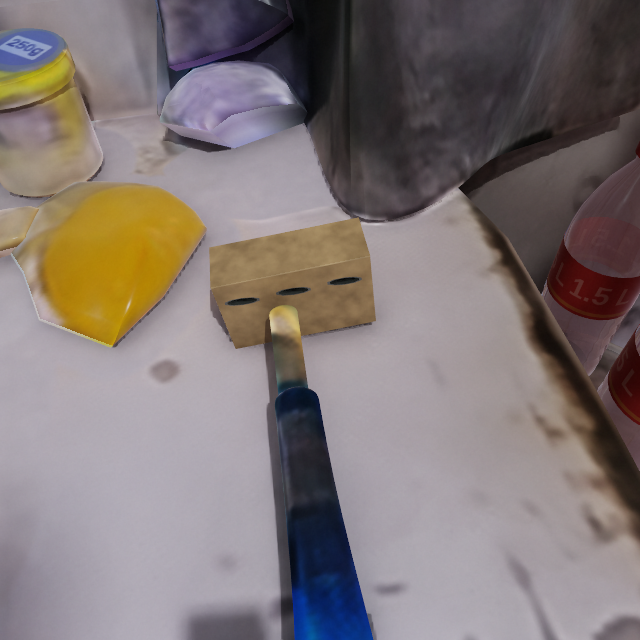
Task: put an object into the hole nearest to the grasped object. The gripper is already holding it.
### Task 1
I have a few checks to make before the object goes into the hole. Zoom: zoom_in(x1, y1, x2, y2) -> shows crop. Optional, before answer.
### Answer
zoom_in(210, 240, 340, 370)
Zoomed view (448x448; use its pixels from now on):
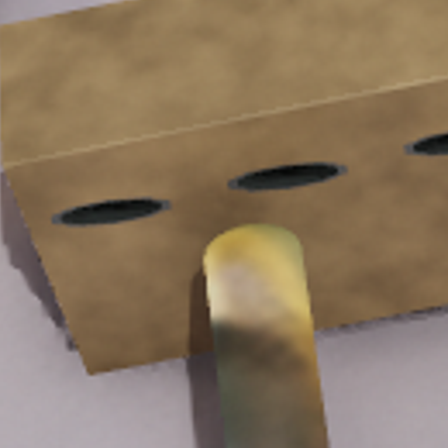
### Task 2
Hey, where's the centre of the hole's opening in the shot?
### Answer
(287,176)
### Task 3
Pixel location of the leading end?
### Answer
(248,225)
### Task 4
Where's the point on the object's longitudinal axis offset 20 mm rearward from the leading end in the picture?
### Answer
(264,341)
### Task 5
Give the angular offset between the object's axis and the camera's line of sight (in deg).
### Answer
48.5
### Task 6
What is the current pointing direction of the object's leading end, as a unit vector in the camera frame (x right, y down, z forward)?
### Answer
[-0.14, -0.76, 0.64]
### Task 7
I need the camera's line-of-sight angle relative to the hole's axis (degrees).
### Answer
46.2
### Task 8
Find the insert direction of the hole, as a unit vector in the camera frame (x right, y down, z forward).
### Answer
[-0.14, -0.75, 0.65]
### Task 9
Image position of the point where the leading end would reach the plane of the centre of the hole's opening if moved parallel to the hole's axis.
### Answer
(244,193)
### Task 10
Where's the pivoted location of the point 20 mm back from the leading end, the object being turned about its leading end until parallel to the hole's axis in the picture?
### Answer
(264,339)
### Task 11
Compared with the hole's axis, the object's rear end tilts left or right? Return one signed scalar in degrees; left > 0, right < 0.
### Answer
0.2
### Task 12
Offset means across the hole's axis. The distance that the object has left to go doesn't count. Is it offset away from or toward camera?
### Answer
Away
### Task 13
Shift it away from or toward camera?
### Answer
Toward
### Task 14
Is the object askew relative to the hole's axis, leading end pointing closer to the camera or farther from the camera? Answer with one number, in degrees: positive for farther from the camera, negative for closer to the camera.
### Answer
-1.1
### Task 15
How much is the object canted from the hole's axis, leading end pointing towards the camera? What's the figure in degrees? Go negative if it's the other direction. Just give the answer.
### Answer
1.1
